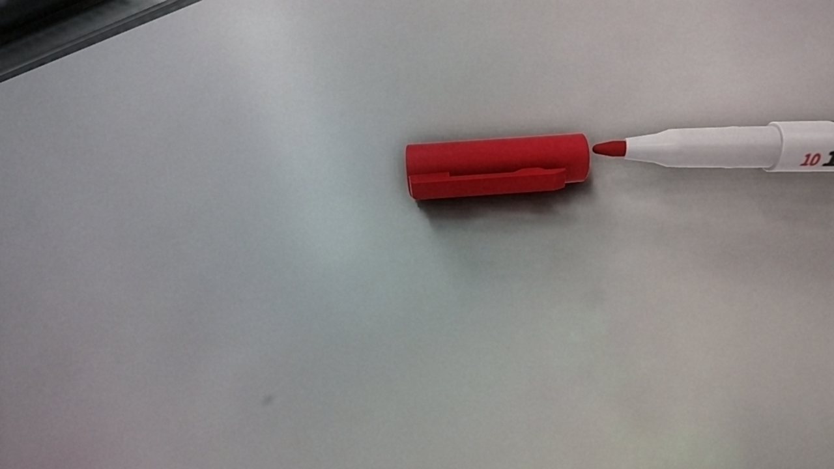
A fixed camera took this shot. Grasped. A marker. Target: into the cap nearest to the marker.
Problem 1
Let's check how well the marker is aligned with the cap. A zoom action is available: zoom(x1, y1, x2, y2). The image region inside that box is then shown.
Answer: zoom(550, 50, 740, 240)
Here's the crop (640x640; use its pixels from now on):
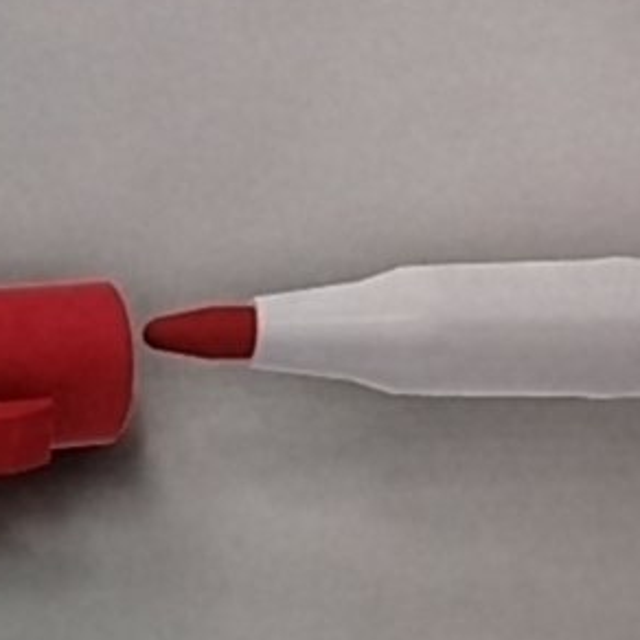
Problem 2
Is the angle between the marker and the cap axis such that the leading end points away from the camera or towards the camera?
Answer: Away
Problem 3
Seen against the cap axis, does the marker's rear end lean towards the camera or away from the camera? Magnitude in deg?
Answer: 6° towards
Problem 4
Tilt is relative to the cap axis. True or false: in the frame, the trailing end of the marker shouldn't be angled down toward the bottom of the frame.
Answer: True
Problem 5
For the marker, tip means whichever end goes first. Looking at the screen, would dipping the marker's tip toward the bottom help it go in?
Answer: Yes
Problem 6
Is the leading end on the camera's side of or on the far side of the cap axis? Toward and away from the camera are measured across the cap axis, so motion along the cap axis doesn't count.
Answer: Camera's side
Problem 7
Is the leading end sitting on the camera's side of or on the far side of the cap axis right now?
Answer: Camera's side
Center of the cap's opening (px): (110, 361)
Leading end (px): (142, 333)
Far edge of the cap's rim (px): (90, 362)
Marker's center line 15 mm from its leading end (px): (389, 330)
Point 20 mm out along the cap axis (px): (413, 336)
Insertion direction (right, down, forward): [-1.00, 0.07, 0.05]
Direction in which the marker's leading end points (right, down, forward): [-0.99, -0.01, 0.15]
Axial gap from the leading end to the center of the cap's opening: 1 mm
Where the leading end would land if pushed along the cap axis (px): (129, 334)
